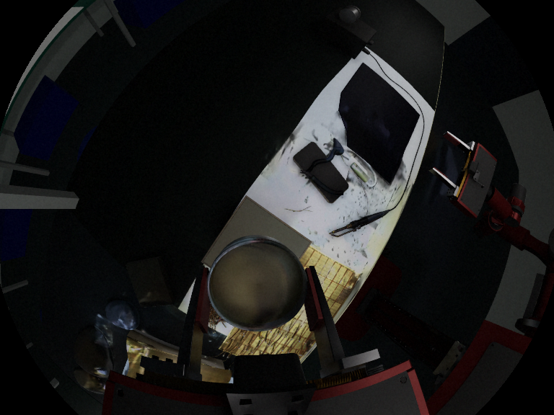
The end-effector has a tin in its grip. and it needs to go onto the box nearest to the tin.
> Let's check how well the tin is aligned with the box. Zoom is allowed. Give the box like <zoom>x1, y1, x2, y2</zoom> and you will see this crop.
<zoom>130, 160, 330, 360</zoom>
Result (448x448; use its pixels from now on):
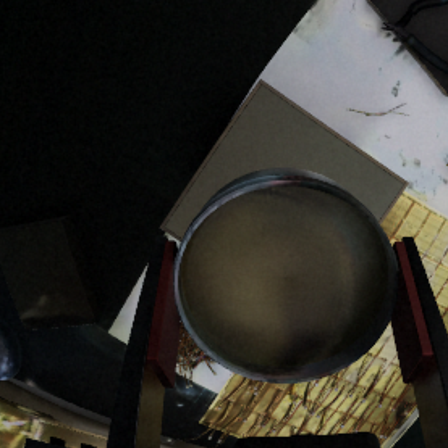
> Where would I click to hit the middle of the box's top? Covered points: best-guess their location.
[285, 207]
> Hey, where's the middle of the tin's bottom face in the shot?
[283, 261]
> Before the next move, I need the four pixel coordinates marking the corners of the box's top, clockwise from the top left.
[260, 77], [410, 182], [309, 321], [158, 227]
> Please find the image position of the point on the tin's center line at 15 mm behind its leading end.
[285, 276]
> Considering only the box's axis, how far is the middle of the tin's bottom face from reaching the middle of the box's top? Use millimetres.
Can't tell exactly when looking along the axis: about 148 to 182 mm. A look from the side would settle it.
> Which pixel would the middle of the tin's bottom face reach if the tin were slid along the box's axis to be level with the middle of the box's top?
[273, 185]
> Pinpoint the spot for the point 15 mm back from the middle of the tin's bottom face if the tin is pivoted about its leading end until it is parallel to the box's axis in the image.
[285, 276]
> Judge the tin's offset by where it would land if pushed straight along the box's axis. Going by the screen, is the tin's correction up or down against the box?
The correction is down on the screen.
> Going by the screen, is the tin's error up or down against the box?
The error is up on the screen.
